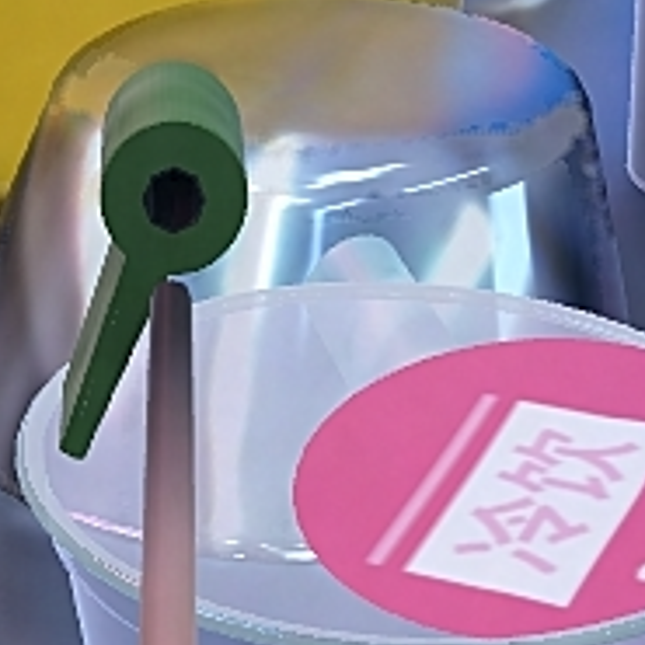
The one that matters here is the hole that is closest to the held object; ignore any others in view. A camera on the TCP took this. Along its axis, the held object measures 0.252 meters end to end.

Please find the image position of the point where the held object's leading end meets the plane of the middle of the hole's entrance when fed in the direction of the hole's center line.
(170, 249)

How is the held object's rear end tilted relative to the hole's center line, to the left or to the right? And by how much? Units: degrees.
left, 1°

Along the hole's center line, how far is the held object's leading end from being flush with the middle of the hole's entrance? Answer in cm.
1.38 cm

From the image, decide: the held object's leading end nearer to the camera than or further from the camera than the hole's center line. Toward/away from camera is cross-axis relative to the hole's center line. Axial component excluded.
further

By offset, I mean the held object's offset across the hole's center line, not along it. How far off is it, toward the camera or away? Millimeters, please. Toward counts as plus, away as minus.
-5.5 mm

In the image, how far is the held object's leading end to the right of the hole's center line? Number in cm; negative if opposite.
-0.06

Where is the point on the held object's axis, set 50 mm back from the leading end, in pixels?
(168, 566)

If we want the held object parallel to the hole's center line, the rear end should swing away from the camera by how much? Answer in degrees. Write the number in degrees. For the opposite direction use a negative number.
-5

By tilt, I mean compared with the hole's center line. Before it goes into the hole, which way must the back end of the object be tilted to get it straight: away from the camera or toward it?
The back end must be tilted 5° toward the camera.

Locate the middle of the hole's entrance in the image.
(174, 200)

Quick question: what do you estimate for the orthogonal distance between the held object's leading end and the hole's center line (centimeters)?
0.55 cm
